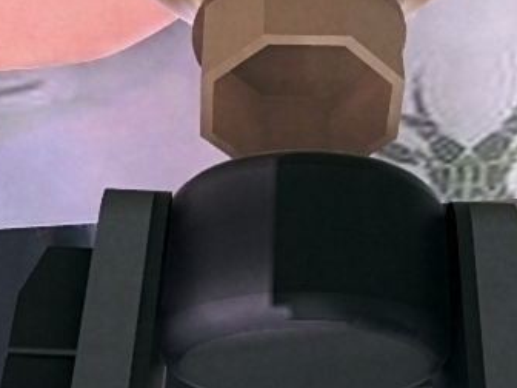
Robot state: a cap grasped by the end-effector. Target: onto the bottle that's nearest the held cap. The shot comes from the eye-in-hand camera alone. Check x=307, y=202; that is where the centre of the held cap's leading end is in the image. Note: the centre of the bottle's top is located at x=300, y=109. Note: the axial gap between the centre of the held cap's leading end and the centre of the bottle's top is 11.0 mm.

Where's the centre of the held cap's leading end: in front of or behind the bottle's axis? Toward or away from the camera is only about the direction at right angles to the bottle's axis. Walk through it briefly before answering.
Leading end at x=307, y=202, bottle at x=300, y=109
Gap along the axis ≈ 11.0 mm
Pushed straight on, it lands at x=305, y=126
Its miss has a component of 16.6 px away from the viewer
Scale that way ≈ 5.99 px/mm
Offset = 16.6 / 5.99 = 2.8 mm
Answer: behind

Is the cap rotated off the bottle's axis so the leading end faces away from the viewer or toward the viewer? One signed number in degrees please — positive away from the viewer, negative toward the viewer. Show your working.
Leading end at x=307, y=202
10 mm back along its center line: x=305, y=293
If it were straight, that would be at x=309, y=280
The difference has a component of 15.7 px away from the viewer
At about 5.89 px/mm, that's 15.7 / 5.89 = 2.7 mm
Its tail end leans asin(2.7 / 10) = 16° that way, so its leading end points toward the viewer
Answer: -16

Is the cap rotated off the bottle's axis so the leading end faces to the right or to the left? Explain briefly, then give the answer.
Leading end at x=307, y=202
10 mm back along its center line: x=305, y=293
If it were straight, that would be at x=309, y=280
The difference has a component of 4.0 px to the left
At about 9.7 px/mm, that's 4.0 / 9.7 = 0.4 mm
Its tail end leans asin(0.4 / 10) = 2° that way, so its leading end points to the right
Answer: right

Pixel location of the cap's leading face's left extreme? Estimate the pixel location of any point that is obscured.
x=171, y=202

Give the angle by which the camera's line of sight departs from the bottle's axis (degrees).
47°

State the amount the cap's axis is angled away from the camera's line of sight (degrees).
67°

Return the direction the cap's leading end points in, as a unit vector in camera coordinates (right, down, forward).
[-0.01, -0.80, 0.61]

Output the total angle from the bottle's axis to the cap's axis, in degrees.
16°
